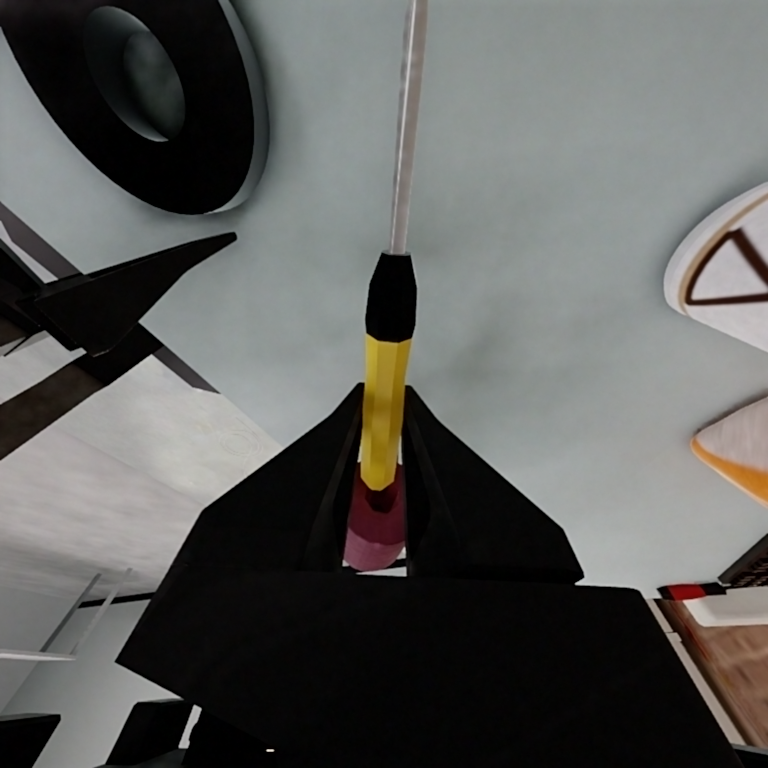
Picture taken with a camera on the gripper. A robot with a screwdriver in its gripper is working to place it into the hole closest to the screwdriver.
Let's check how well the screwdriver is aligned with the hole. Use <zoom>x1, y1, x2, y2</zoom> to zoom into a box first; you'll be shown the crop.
<zoom>300, 390, 430, 520</zoom>
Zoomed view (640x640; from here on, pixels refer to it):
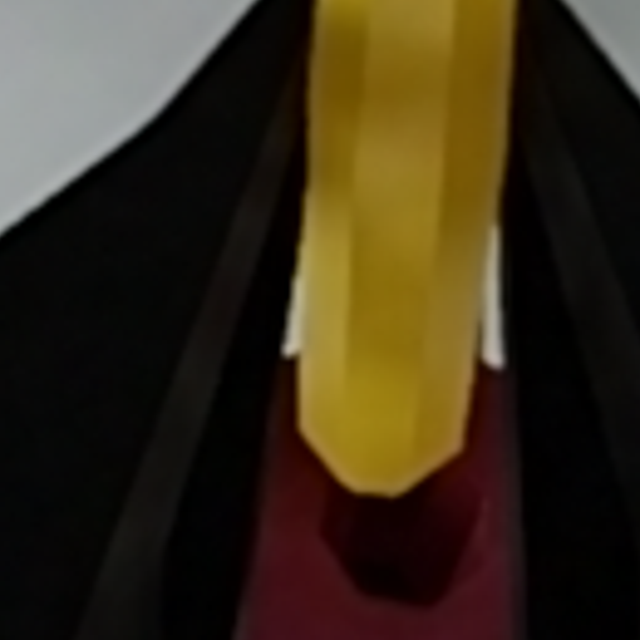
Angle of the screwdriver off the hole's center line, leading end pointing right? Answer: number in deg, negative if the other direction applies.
8
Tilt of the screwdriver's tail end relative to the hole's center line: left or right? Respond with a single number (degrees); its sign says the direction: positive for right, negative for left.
-8
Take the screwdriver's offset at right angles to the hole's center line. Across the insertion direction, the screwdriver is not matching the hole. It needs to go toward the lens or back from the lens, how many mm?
Toward the lens, 5.7 mm.
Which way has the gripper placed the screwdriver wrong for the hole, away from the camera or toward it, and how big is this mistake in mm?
Away from the camera, 5.7 mm.
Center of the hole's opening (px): (405, 517)
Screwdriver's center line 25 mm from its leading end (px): (390, 321)
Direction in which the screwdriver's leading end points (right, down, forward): [-0.06, 0.78, 0.62]
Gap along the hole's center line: 1.8 mm
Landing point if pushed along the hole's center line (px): (377, 456)
